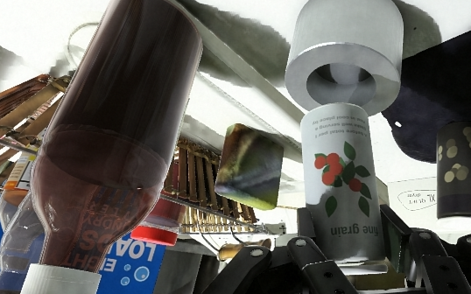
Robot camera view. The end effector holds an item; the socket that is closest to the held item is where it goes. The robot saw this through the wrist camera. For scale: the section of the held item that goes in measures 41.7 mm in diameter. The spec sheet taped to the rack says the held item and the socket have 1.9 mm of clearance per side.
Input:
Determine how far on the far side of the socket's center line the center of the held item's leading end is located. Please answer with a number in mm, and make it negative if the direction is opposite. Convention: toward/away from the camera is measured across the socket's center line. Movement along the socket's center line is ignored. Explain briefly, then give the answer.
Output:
Leading end at (333, 119), socket at (340, 88)
Gap along the axis ≈ 25.1 mm
Pushed straight in, it lands at (338, 86)
Its miss has a component of 2.4 px nearer to the camera
Scale that way ≈ 1.03 px/mm
Offset = 2.4 / 1.03 = 2.3 mm
Final answer: -2.3
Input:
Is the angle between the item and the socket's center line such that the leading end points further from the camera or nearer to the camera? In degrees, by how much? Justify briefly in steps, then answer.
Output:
If it were straight, the item would be seen about 57° from end-on
It's seen about 62° from end-on
Its back end leans 62 - 57 = 5° further from the camera, so its leading end points nearer to the camera
Final answer: 5° nearer
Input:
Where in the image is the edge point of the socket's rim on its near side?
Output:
(344, 62)
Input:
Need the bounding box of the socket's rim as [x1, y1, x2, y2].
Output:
[306, 62, 376, 109]
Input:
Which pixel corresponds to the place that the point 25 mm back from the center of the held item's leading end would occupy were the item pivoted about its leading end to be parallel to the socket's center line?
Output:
(328, 155)
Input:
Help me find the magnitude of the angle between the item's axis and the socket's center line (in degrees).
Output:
12
